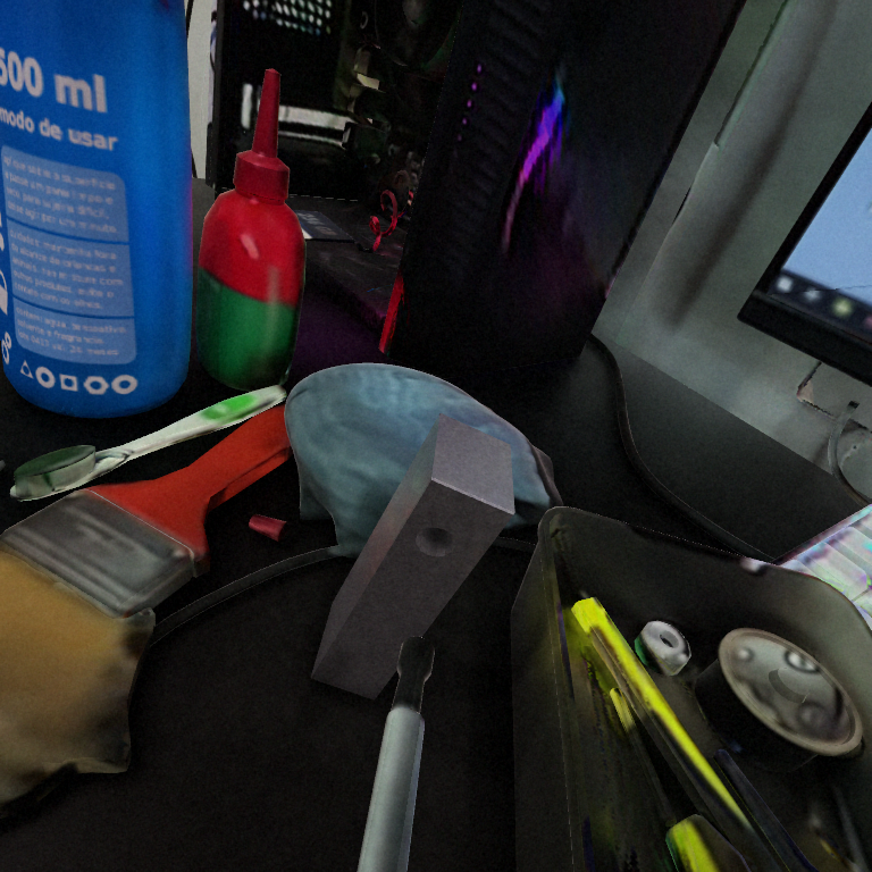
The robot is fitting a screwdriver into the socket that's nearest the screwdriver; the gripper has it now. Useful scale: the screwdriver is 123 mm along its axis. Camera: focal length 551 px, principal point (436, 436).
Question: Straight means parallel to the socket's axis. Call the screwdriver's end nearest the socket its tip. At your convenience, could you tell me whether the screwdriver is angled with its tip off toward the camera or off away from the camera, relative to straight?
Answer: Away
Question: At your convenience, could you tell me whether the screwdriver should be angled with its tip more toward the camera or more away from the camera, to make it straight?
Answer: Toward
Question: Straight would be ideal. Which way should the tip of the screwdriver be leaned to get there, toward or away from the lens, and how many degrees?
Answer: Toward the lens, 5.4°
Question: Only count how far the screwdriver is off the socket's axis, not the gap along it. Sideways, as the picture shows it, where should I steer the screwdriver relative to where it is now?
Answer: Further right
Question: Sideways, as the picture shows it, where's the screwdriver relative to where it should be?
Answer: Too far left
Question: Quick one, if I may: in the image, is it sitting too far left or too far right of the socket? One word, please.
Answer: left
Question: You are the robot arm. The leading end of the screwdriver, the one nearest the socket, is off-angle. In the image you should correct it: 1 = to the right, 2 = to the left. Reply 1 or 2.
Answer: 2
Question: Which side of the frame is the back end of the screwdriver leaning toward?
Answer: Left
